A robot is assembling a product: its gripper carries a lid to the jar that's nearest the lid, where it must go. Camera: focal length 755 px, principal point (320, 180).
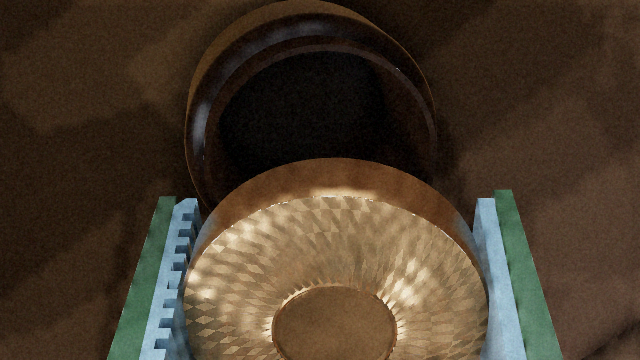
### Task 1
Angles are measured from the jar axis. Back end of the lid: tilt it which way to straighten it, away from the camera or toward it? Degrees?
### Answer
Toward the camera, 7°
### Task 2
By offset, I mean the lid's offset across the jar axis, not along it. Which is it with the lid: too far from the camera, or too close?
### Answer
Too far from the camera, 19 mm.
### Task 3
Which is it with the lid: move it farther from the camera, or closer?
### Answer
Move it closer to the camera, 19 mm.
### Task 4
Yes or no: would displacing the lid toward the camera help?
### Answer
Yes
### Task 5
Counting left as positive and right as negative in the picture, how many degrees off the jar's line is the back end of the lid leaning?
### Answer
13°
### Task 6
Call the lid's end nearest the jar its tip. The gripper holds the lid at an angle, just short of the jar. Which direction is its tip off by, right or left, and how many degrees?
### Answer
Right, 13 degrees
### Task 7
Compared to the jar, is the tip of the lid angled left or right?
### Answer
Right.
